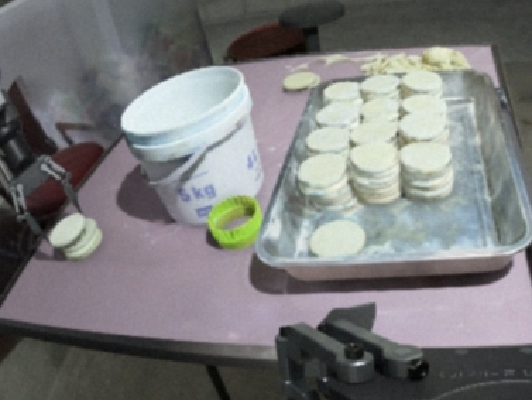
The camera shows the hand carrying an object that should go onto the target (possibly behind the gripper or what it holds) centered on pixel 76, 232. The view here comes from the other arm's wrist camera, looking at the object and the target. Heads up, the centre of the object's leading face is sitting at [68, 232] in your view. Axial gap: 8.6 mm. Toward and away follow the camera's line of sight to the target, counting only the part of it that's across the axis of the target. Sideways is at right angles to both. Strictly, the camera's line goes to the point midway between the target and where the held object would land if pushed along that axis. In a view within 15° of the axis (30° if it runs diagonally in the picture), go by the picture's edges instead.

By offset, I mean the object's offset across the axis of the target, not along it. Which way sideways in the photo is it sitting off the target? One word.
left

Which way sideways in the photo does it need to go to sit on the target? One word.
right
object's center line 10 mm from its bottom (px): [65, 227]
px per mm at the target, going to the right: 0.6
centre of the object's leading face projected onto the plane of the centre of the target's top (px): [71, 236]
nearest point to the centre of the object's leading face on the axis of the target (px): [74, 228]
